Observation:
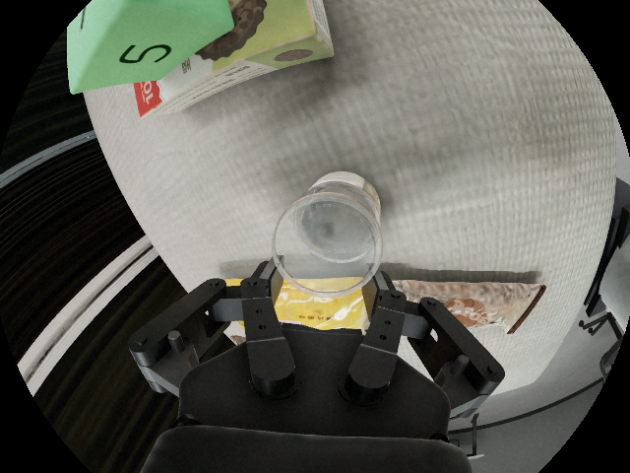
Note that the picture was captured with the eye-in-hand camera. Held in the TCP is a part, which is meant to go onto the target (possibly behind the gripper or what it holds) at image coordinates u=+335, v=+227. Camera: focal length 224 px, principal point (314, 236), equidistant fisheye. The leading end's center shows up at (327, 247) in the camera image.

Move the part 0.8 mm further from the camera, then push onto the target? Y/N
No. That move goes the wrong way. Swing the part's tail end 8° to the left and 15° further from the camera, pivoting on its leading end. Shift the part 0.8 mm nearer to the camera. Then push it straight on.
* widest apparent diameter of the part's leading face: 109 px
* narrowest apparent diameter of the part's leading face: 100 px
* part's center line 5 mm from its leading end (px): (327, 250)
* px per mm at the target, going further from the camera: 1.3
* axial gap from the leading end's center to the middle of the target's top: 21.8 mm
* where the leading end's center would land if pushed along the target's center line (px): (335, 228)
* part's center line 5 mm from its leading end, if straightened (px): (325, 252)
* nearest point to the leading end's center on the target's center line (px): (327, 245)
